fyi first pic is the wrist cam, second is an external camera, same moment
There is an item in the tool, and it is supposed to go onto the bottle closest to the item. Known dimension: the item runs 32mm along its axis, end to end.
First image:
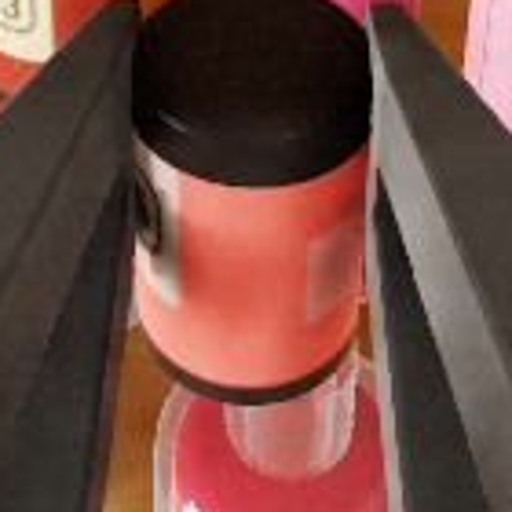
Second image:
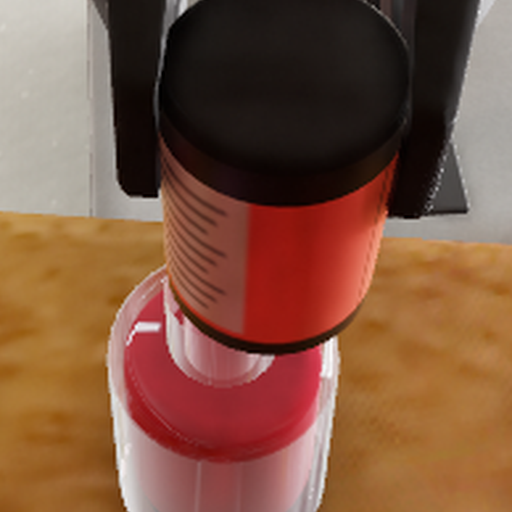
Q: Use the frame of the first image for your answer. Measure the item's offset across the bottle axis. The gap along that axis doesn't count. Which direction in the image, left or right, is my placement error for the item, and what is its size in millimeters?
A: Left, 4.7 mm
